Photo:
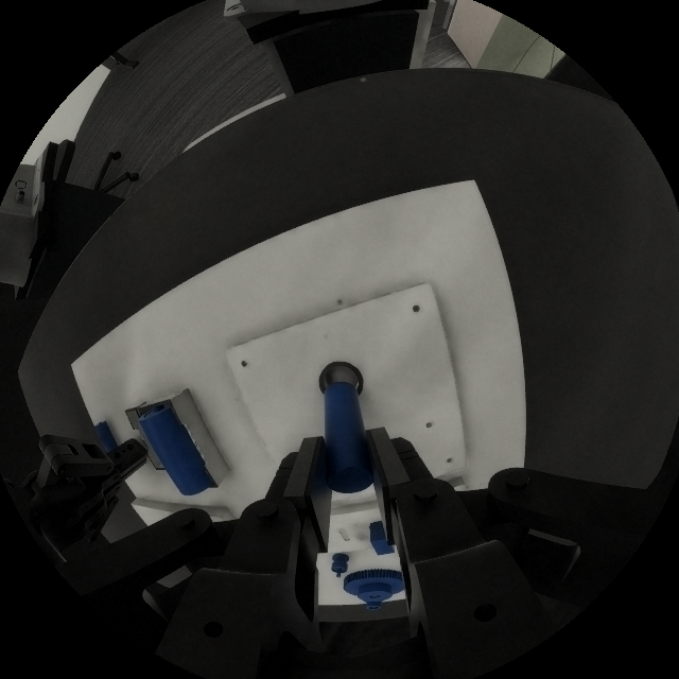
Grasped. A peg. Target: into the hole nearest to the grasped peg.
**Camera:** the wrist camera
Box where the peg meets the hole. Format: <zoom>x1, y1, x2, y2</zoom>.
<zoom>240, 330, 440, 530</zoom>
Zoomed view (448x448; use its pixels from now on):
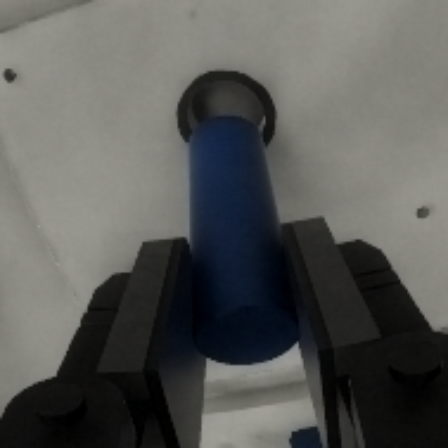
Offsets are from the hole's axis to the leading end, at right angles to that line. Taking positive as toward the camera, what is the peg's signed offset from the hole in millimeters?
-4.4 mm
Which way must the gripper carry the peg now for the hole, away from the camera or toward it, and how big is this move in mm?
Toward the camera, 4.4 mm.
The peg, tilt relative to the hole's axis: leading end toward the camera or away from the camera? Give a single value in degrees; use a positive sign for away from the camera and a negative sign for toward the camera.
-12
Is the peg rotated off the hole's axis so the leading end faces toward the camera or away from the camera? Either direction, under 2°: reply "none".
Toward
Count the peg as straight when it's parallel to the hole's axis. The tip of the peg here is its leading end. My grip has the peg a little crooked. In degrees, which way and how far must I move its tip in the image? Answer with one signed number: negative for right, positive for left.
-11°
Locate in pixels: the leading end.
[225, 145]
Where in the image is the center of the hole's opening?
[225, 118]
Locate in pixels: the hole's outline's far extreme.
[217, 152]
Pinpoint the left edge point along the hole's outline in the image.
[187, 109]
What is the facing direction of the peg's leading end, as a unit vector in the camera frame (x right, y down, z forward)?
[-0.06, -0.41, 0.91]
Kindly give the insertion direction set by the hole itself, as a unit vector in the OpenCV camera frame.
[0.09, -0.18, 0.98]
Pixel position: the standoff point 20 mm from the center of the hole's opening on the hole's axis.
[216, 155]
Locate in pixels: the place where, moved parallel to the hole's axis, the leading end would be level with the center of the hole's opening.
[227, 137]
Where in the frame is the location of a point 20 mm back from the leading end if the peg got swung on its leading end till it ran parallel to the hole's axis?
[216, 188]
